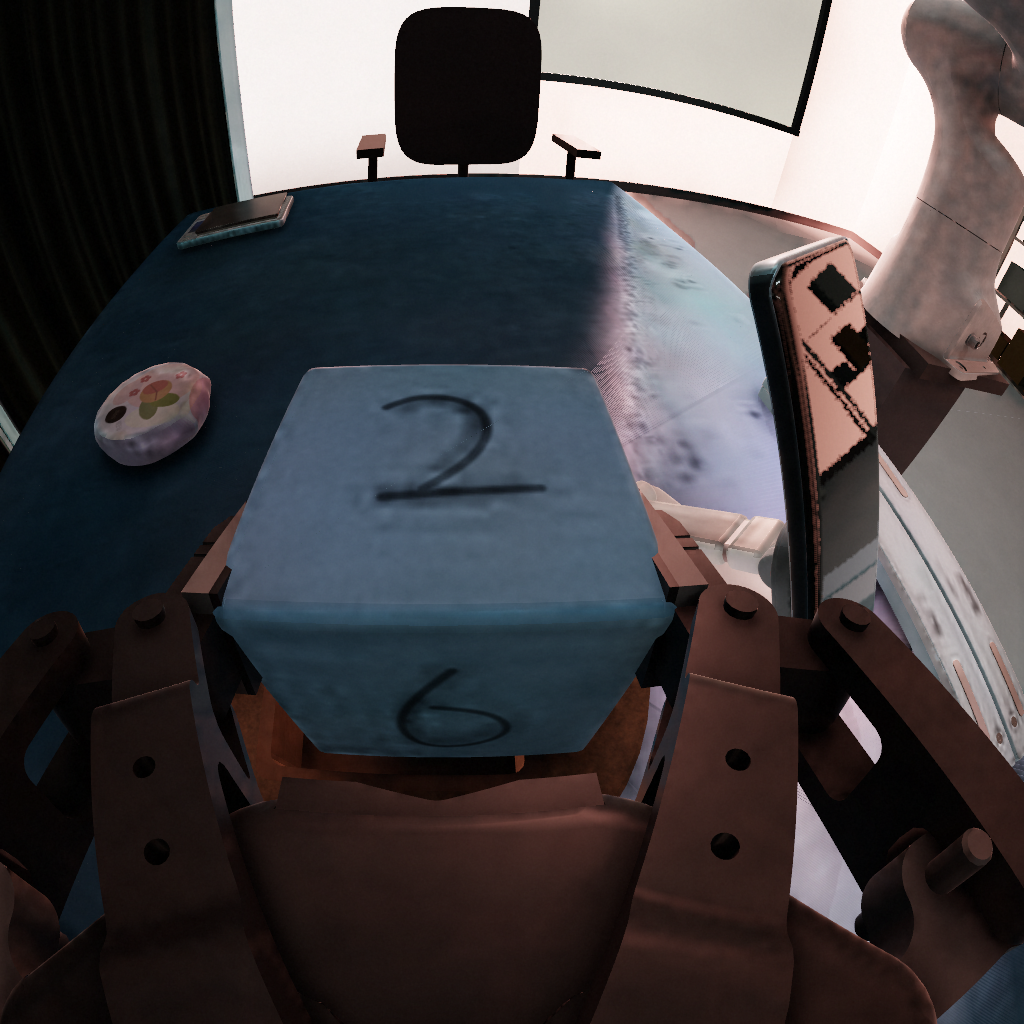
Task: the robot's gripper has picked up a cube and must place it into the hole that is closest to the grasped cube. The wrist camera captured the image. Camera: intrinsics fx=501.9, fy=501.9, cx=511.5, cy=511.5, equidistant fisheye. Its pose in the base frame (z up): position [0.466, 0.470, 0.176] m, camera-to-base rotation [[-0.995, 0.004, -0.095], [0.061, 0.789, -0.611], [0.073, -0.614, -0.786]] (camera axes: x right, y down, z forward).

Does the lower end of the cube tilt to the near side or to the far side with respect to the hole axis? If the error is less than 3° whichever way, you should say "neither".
Near side
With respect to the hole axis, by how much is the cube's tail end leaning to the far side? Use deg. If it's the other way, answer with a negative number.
+6
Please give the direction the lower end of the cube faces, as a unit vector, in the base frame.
[0.01, 0.10, -0.99]
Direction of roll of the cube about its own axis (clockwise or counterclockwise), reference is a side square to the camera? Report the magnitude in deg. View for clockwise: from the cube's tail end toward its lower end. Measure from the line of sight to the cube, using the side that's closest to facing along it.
3° clockwise
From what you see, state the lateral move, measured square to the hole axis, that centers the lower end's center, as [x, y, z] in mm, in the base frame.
[16.1, 1.4, 0.0]
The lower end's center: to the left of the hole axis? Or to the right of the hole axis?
Right
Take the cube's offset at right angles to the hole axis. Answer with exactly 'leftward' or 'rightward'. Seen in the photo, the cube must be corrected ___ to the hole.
leftward
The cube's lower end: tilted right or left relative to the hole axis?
Left
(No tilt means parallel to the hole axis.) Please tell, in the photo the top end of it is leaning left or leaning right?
right
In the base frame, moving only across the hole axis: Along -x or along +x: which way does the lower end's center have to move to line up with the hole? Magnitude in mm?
16.1 mm +x
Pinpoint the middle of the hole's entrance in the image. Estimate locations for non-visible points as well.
[395, 652]
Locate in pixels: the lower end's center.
[448, 637]
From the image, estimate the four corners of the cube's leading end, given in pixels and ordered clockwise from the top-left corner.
[345, 541], [552, 541], [585, 752], [316, 755]
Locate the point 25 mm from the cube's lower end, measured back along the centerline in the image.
[445, 587]
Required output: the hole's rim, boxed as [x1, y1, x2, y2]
[268, 549, 525, 773]
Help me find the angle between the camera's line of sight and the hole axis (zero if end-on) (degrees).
23
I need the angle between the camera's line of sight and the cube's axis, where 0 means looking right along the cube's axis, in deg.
30
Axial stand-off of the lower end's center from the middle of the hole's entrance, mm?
8.1 mm
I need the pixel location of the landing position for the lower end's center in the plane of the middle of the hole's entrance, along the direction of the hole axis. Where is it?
[449, 648]
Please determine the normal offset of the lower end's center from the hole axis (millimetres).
16.1
